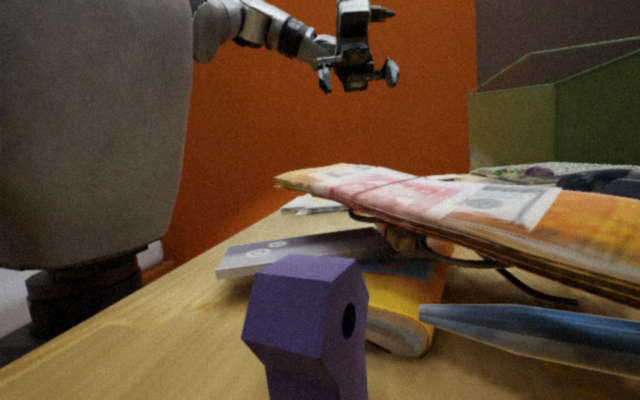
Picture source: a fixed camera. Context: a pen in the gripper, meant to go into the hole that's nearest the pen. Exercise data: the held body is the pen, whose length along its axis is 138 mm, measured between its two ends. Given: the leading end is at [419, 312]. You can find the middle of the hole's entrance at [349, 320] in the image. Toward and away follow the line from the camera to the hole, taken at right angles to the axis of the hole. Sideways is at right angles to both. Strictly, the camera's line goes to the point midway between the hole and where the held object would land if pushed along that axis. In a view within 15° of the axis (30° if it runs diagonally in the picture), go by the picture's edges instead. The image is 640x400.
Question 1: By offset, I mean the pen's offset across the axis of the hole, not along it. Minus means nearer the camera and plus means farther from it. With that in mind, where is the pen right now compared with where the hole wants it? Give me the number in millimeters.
+1.1 mm
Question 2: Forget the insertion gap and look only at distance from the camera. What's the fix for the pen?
Move it toward the camera.
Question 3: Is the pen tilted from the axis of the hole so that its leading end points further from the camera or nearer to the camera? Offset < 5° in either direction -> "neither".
neither
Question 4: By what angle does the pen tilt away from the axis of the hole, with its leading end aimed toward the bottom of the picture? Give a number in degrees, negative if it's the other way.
0
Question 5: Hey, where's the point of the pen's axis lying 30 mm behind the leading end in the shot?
[579, 337]
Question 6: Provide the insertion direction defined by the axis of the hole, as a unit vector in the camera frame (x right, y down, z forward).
[-0.88, 0.02, 0.48]
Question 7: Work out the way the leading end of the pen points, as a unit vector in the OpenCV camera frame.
[-0.88, 0.01, 0.47]
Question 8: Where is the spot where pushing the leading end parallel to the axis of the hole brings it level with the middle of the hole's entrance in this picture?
[352, 302]
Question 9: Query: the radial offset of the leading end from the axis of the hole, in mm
4.8 mm
